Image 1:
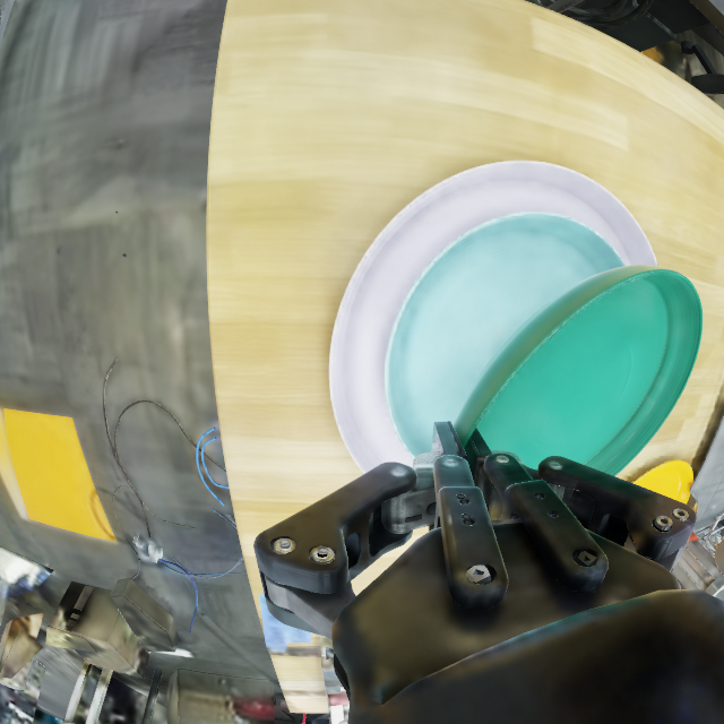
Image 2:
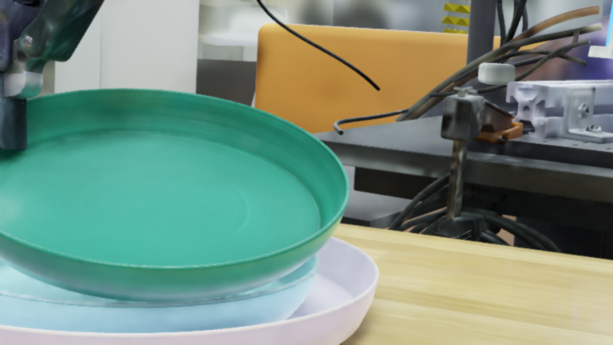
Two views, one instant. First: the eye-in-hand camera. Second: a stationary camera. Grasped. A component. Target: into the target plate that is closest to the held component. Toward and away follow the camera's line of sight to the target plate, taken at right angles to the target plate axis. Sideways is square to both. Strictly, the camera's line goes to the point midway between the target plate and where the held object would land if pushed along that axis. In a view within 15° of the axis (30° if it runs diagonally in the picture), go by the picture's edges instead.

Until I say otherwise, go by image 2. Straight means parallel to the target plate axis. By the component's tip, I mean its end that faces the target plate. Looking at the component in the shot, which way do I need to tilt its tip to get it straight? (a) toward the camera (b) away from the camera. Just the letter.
a
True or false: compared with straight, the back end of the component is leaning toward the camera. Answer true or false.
true
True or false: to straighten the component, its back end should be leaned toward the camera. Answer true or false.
false
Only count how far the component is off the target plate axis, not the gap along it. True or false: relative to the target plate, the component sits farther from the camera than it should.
False
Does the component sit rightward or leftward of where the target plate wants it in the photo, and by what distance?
Rightward, 8.1 mm
